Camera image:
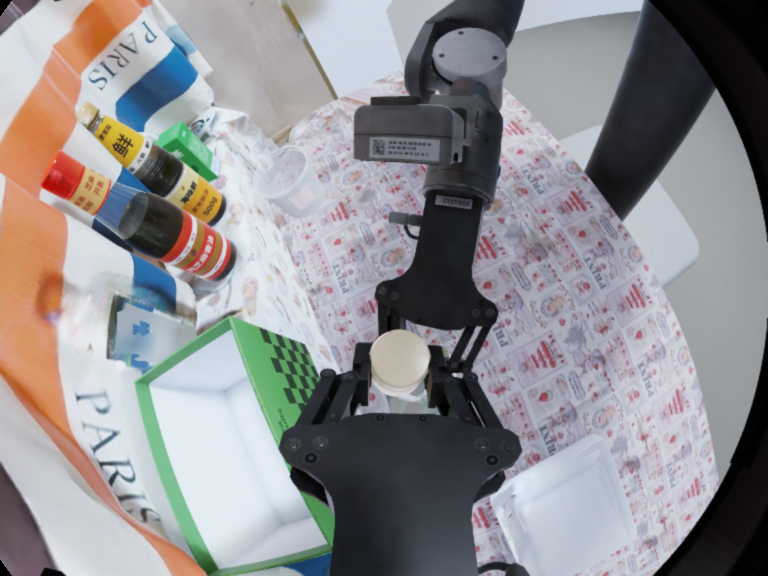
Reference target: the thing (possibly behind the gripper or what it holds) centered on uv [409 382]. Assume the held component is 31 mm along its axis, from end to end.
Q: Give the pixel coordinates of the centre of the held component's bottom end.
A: [396, 371]
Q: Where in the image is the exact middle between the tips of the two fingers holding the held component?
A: [398, 352]
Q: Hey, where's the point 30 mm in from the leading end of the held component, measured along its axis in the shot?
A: [400, 358]
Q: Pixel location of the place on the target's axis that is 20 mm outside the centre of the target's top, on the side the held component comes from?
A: [402, 382]
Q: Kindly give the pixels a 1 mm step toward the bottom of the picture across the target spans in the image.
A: 1.6
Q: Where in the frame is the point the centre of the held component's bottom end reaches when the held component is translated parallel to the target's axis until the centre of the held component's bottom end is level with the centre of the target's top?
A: [401, 371]
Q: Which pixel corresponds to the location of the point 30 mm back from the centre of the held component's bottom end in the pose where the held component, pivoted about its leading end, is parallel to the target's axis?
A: [383, 369]
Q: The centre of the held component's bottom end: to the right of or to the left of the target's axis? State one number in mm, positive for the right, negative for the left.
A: -4.9
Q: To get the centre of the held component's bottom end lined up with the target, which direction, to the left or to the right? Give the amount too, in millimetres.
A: Right, 4.9 mm
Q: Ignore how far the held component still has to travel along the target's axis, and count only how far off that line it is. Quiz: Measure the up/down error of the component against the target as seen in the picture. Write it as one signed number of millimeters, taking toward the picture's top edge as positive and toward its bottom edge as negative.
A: +6.8 mm
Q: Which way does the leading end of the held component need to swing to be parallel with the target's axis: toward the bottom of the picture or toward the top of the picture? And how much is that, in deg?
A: Up, 11°
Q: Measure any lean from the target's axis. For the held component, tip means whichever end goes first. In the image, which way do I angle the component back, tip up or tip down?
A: Tip up
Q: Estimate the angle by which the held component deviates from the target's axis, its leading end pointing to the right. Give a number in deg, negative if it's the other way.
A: -15
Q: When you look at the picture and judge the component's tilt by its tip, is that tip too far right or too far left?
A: The tip is too far left.
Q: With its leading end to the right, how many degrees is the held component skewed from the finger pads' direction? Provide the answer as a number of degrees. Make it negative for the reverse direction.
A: 0
